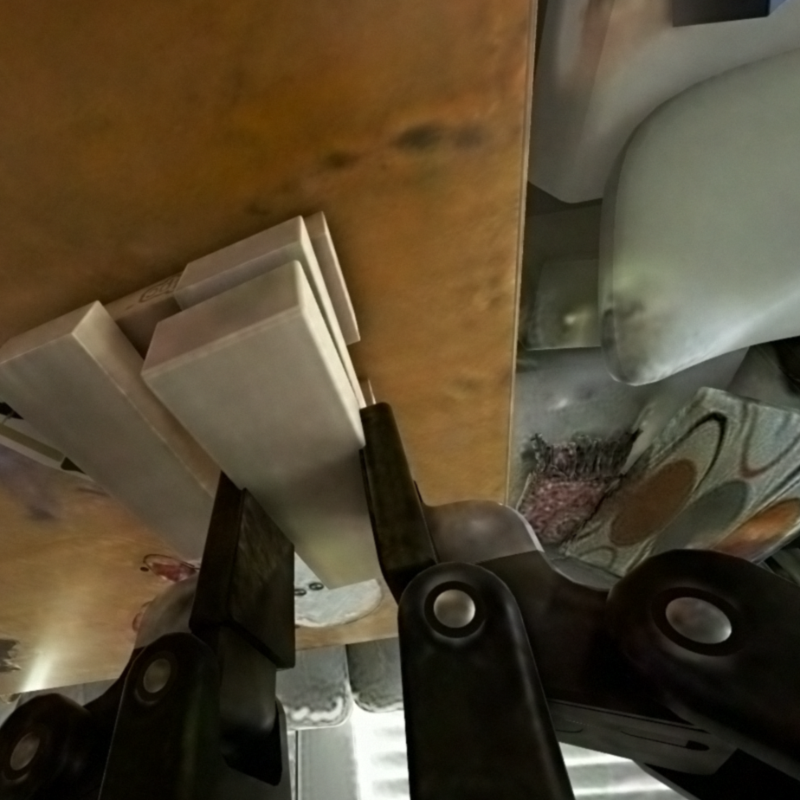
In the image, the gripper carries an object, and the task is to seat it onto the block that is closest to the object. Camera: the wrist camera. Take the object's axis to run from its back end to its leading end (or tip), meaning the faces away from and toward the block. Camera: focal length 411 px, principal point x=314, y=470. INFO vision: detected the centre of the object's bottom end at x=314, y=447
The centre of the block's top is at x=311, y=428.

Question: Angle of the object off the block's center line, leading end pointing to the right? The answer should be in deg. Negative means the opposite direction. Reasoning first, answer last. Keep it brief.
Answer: Leading end at x=314, y=447
10 mm back along its center line: x=319, y=483
If it were straight, that would be at x=316, y=481
The difference has a component of 2.5 px to the right
At about 5.02 px/mm, that's 2.5 / 5.02 = 0.5 mm
Its back end leans asin(0.5 / 10) = 3° that way, so its leading end points to the left
So: -3
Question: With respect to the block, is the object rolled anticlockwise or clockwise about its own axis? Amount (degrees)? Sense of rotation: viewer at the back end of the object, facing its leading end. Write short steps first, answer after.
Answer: Across its leading end, its midline runs from x=264, y=465 to x=369, y=429
Matched to the block, that would run from x=263, y=464 to x=369, y=430
So it's rolled about 2° anticlockwise
So: 2° anticlockwise
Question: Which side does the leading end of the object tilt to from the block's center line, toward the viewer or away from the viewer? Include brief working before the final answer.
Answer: Leading end at x=314, y=447
10 mm back along its center line: x=319, y=483
If it were straight, that would be at x=316, y=481
The difference has a component of 1.8 px away from the viewer
At about 3.4 px/mm, that's 1.8 / 3.4 = 0.5 mm
Its back end leans asin(0.5 / 10) = 3° that way, so its leading end points toward the viewer
So: Toward
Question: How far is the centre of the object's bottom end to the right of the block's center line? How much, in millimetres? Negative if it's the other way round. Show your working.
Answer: Leading end at x=314, y=447, block at x=311, y=428
Gap along the axis ≈ 7.2 mm
Pushed straight on, it lands at x=313, y=426
Its miss has a component of 2.5 px to the right
Scale that way ≈ 4.38 px/mm
Offset = 2.5 / 4.38 = 0.6 mm
So: +0.6
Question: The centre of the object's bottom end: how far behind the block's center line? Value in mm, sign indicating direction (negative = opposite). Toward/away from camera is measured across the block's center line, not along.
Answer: -0.6
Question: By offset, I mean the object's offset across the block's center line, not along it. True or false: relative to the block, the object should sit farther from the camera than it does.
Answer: True
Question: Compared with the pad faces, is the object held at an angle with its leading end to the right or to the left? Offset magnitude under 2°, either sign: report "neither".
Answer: neither
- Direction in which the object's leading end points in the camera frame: [-0.08, -0.75, 0.66]
